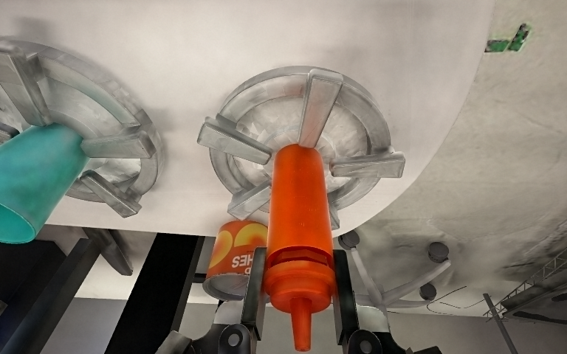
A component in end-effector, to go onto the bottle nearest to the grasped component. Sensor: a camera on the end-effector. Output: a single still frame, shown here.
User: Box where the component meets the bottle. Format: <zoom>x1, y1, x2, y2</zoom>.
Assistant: <zoom>220, 200, 370, 350</zoom>
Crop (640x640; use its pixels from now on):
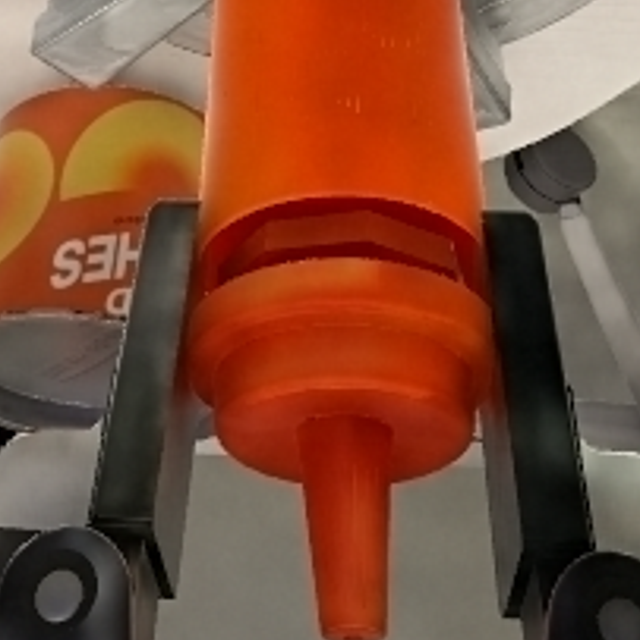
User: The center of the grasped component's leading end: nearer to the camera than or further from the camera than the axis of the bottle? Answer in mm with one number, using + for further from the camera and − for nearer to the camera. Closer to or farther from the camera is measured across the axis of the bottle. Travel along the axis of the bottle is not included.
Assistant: +0.3
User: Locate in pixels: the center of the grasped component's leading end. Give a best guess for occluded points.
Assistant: [342, 332]
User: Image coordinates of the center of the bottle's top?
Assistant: [342, 305]
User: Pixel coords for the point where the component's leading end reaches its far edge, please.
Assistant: [342, 396]
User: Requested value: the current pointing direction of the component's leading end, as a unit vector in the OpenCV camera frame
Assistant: [0.04, -0.69, 0.72]
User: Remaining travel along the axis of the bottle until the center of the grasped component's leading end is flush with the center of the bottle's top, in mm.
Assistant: 3.1 mm
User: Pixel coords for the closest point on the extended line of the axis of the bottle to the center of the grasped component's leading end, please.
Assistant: [343, 331]
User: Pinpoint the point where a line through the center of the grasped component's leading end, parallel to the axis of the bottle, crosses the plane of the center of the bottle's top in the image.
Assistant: [341, 306]
